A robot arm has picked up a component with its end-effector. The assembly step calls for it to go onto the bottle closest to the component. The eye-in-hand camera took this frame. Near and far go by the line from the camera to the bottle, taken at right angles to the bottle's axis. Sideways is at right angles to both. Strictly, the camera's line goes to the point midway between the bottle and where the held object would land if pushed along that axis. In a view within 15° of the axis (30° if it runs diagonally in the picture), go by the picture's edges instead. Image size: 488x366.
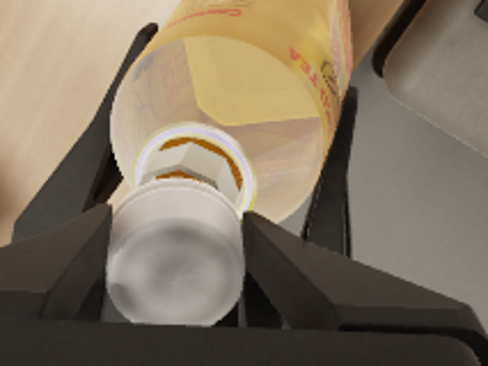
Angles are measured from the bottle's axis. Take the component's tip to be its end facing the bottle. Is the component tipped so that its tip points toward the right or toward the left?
Its tip points toward the left.
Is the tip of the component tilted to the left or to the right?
The tip is tilted to the left.
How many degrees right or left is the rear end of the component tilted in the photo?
13° right.
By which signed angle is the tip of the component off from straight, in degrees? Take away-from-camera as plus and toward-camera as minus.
+7°
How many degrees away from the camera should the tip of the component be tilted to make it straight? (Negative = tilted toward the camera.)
-7°
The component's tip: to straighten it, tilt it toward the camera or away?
Toward, by 7°.
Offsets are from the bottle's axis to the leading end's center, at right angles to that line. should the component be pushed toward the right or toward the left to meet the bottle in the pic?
toward the left
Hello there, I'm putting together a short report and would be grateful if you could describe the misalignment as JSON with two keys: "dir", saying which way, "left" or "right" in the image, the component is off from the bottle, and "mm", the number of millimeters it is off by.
{"dir": "right", "mm": 2}
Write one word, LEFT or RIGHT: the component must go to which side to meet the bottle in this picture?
LEFT
